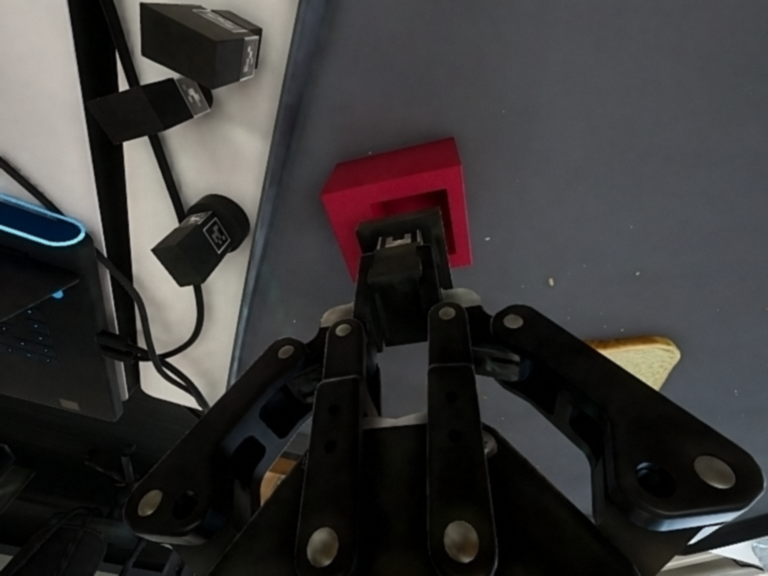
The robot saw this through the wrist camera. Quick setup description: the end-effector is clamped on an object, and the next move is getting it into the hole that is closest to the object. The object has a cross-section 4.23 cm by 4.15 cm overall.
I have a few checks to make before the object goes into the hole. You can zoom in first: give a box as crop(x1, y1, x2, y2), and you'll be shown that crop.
crop(270, 110, 540, 380)
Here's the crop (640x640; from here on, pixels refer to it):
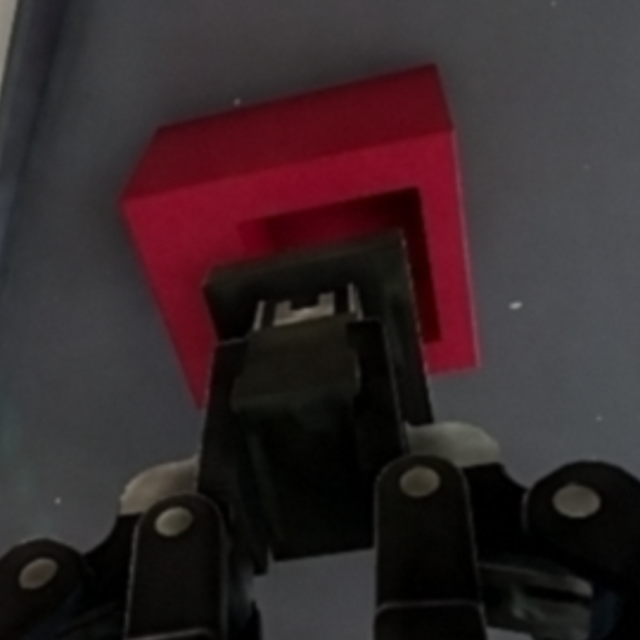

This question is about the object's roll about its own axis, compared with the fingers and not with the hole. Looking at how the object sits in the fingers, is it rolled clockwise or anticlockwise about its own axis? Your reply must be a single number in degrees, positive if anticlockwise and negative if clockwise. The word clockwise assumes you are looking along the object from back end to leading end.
1

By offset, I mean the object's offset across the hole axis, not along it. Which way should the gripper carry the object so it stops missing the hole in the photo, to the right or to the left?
It should carry it to the right.

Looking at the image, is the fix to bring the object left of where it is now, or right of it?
The fix is to bring it right.

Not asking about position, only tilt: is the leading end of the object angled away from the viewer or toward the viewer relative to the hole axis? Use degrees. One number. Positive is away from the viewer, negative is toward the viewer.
10

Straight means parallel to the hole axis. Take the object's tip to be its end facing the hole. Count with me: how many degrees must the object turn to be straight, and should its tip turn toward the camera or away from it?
10 degrees, toward the camera.
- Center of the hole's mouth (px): (342, 284)
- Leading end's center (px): (324, 333)
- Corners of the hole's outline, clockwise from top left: (236, 222), (419, 185), (441, 340), (278, 366)
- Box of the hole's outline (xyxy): [236, 185, 441, 366]
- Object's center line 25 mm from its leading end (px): (321, 382)
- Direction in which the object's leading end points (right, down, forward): [0.08, -0.49, 0.87]
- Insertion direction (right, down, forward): [0.08, -0.63, 0.77]
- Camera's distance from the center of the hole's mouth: 20.1 cm
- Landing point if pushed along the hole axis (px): (326, 286)
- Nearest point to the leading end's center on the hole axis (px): (342, 330)
